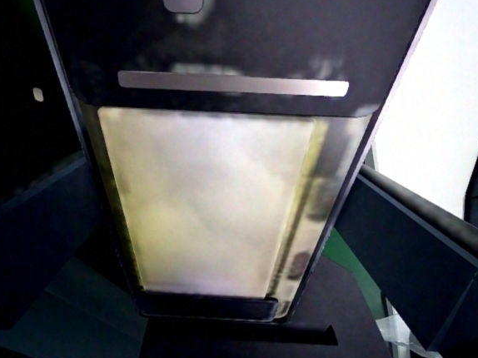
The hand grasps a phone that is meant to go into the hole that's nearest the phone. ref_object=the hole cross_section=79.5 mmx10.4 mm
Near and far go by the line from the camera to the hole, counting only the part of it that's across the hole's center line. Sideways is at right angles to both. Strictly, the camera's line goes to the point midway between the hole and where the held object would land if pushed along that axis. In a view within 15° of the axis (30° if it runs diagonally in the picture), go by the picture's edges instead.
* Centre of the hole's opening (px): [265, 330]
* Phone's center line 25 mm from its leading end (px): [214, 287]
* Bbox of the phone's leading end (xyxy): [142, 302, 285, 325]
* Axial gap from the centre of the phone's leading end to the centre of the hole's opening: 17 mm
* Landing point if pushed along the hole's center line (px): [212, 326]
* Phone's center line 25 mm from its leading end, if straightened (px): [215, 290]
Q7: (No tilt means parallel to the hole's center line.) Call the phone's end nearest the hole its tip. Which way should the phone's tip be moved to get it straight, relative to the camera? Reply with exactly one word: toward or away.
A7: away
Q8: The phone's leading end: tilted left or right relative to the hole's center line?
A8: Right
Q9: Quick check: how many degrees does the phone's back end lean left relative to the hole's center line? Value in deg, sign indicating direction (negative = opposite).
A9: 2
